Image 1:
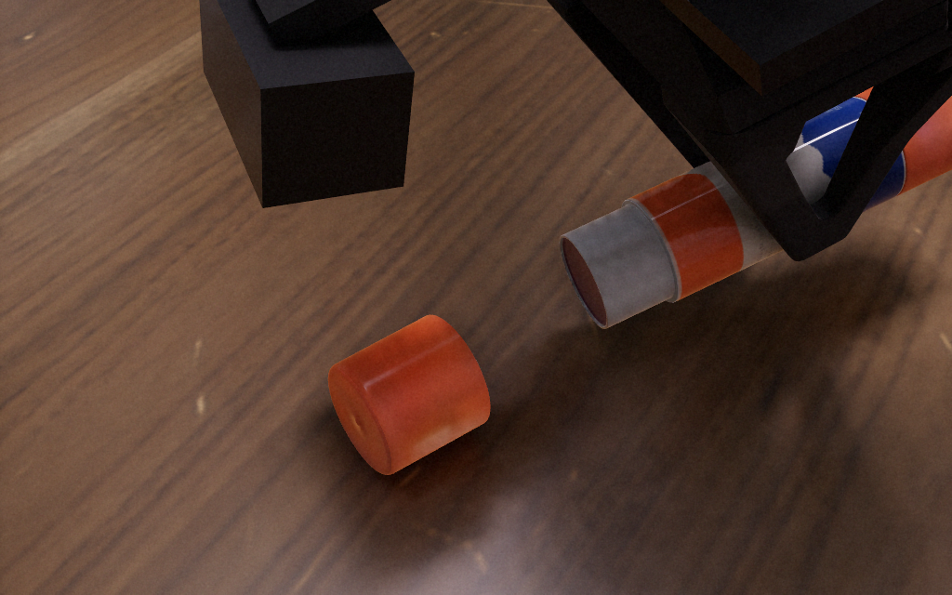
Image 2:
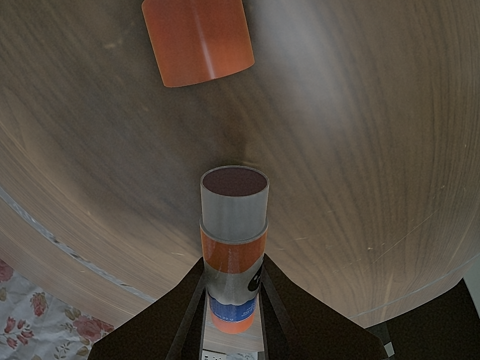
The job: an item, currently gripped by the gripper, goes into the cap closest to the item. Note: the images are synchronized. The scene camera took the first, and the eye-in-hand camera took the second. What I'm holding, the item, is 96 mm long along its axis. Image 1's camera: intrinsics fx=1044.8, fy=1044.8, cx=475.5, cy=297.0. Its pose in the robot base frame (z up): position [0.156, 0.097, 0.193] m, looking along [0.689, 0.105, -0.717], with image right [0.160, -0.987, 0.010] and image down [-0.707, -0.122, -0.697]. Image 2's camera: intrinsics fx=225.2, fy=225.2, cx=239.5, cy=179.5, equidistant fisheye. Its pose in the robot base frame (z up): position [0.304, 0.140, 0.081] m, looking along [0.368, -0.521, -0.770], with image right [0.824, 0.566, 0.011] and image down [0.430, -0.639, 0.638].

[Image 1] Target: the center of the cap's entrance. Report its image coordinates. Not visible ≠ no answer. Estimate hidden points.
(454, 369)

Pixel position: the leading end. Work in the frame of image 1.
(582, 282)

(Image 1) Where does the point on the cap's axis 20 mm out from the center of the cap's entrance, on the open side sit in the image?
(525, 331)

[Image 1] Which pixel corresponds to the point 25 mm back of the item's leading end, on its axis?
(676, 238)

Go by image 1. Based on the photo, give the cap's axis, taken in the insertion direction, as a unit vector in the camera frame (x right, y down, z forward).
[-0.81, 0.41, -0.42]

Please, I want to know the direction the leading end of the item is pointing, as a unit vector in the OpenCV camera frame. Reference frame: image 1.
[-0.90, 0.42, -0.13]

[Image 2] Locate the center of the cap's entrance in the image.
(208, 70)

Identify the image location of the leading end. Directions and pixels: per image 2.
(234, 179)

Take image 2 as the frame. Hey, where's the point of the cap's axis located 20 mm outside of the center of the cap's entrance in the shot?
(223, 128)

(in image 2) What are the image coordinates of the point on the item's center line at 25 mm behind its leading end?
(233, 233)

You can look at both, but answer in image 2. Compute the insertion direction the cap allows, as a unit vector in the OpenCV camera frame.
[-0.19, -0.75, -0.63]

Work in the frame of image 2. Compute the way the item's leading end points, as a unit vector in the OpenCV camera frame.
[0.03, -0.89, -0.46]

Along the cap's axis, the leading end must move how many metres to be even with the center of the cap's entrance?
0.0371 m

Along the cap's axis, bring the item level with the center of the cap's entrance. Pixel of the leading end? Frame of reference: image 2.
(207, 74)

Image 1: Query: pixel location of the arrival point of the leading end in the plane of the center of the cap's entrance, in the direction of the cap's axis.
(453, 351)

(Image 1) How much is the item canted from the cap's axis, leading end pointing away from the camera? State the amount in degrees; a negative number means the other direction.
17

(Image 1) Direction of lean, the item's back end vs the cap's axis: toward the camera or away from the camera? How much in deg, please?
toward, 17°

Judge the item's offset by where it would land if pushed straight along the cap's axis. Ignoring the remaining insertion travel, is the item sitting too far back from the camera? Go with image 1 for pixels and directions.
No.

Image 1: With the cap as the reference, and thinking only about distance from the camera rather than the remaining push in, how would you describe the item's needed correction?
Further from the camera

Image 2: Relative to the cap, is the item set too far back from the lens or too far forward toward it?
Too far forward toward the lens, 5.8 mm.

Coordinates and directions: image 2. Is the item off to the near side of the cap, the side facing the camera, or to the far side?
near
